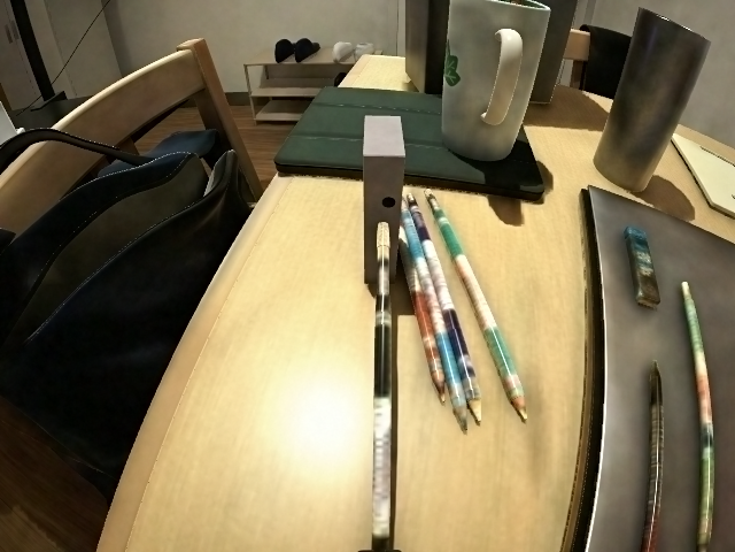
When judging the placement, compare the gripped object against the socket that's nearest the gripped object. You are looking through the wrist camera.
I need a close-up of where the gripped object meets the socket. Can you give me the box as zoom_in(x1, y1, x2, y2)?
zoom_in(310, 170, 430, 290)
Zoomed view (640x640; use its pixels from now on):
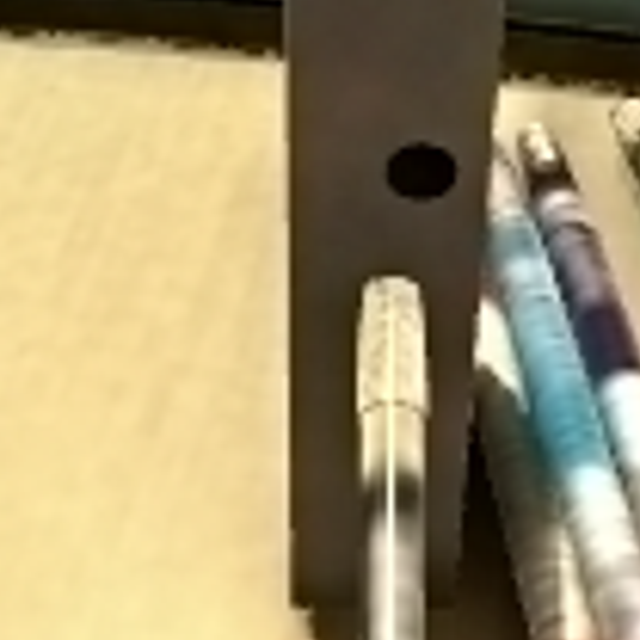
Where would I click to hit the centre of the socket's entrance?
[421, 172]
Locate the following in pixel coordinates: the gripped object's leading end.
[391, 288]
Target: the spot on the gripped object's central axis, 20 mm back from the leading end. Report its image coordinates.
[392, 462]
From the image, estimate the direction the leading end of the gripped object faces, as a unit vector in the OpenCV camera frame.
[0.02, -0.89, 0.45]
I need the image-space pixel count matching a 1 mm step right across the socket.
10.1
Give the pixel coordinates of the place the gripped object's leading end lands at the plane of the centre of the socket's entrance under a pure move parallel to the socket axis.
[390, 240]
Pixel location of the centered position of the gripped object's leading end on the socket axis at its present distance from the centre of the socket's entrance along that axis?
[423, 219]
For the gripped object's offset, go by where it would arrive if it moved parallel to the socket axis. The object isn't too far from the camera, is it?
Yes, it is.
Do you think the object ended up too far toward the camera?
No
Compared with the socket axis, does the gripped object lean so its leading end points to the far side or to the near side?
Near side
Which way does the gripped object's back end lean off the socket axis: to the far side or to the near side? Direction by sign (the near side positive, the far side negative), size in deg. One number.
-13
